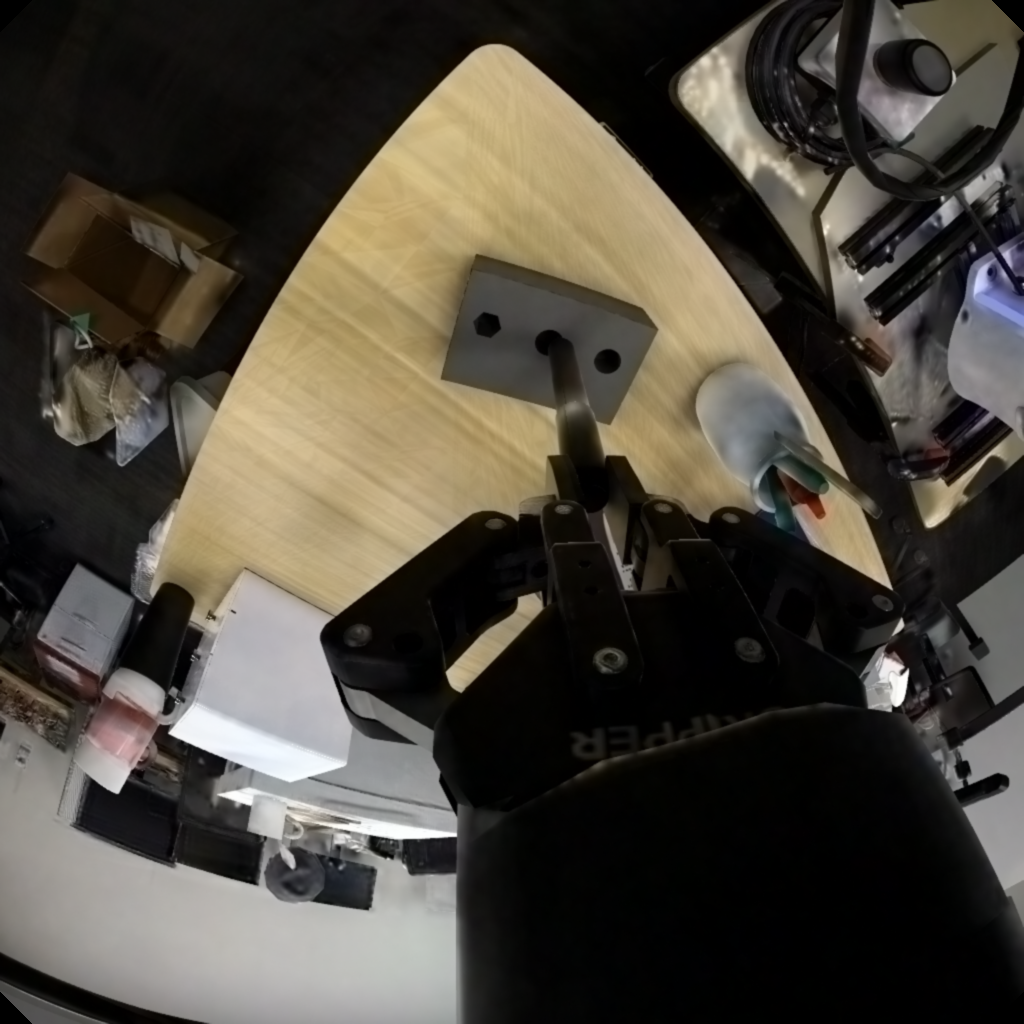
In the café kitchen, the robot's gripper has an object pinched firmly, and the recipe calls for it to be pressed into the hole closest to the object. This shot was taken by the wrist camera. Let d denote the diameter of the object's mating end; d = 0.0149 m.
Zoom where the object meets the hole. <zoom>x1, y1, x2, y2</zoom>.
<zoom>510, 310, 610, 410</zoom>
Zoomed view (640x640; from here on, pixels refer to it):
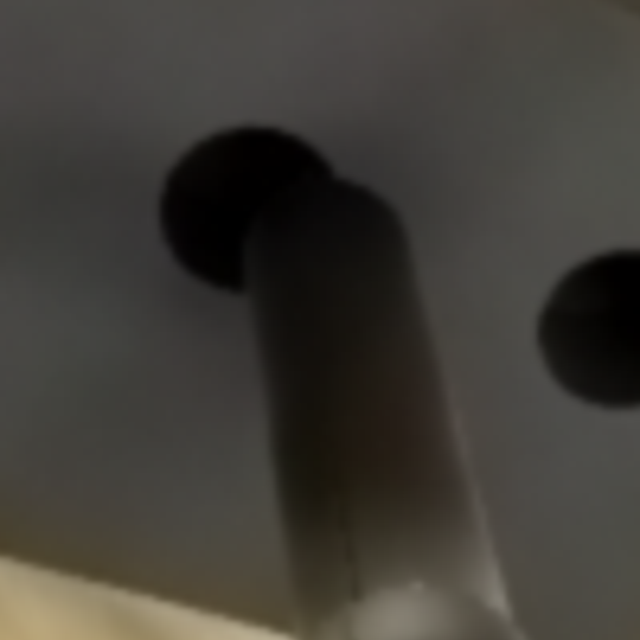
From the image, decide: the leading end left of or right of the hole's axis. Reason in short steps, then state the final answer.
Leading end at (326, 253), hole at (251, 210)
Gap along the axis ≈ 2.8 mm
Pushed straight in, it lands at (322, 240)
Its miss has a component of 63.2 px right
Scale that way ≈ 11.13 px/mm
Offset = 63.2 / 11.13 = 5.7 mm
=> right
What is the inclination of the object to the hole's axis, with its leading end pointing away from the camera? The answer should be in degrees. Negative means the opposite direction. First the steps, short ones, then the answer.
Leading end at (326, 253)
50 mm back along its center line: (375, 495)
If it were straight, that would be at (390, 517)
The difference has a component of 23.9 px toward the camera
At about 11.49 px/mm, that's 23.9 / 11.49 = 2.1 mm
Its tail end leans asin(2.1 / 50) = 2° that way, so its leading end points away from the camera
=> 2
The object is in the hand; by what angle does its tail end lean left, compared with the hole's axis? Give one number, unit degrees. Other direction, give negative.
1
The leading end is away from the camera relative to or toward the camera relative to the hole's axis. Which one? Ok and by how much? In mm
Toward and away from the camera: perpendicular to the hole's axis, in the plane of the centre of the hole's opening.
4.4 mm away
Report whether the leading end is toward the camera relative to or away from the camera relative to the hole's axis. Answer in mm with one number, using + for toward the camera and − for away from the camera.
-4.4
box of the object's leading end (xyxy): [242, 175, 409, 329]
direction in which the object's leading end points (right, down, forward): [0.01, -0.65, 0.76]
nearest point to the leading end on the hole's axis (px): (253, 223)
